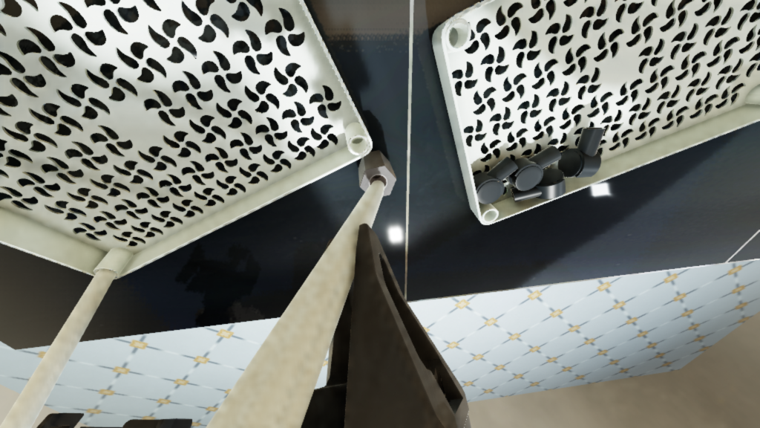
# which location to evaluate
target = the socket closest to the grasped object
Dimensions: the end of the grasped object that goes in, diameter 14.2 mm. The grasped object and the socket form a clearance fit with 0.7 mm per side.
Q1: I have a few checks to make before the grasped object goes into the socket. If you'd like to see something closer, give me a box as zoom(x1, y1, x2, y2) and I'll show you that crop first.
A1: zoom(330, 140, 430, 240)
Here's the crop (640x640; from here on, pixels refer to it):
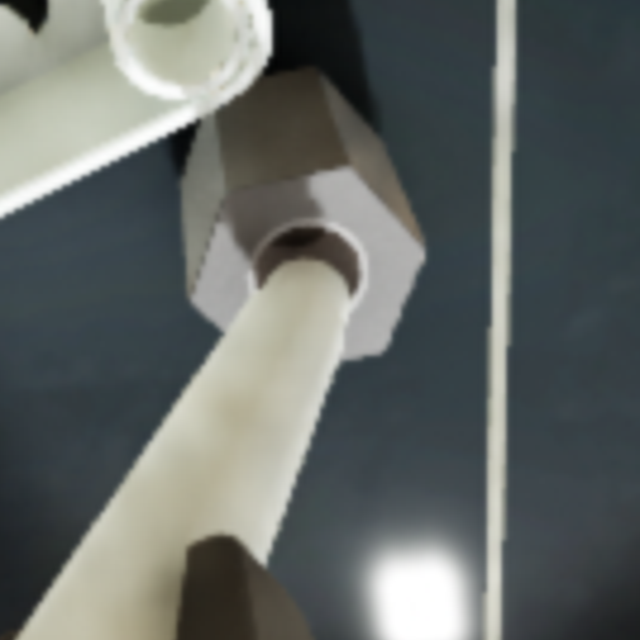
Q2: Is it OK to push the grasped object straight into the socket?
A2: Not yet. Tilt the grasped object's rear end 10 deg right and 14 deg away from the camera, pivoting on its leading end. Shift the grasped object 1 mm right and 2 mm towards the camera. Then slide it straight in.
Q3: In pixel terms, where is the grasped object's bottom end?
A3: [306, 301]
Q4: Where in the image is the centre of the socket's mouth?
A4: [308, 275]
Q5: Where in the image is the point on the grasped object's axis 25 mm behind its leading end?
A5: [282, 348]
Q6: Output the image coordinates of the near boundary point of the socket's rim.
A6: [296, 226]
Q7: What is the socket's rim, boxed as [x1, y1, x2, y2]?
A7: [254, 225, 361, 323]
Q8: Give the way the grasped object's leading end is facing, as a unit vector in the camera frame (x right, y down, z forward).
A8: [0.11, -0.35, 0.93]
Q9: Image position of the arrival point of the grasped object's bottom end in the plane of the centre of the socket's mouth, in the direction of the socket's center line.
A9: [304, 288]
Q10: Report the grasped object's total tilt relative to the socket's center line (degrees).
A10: 17
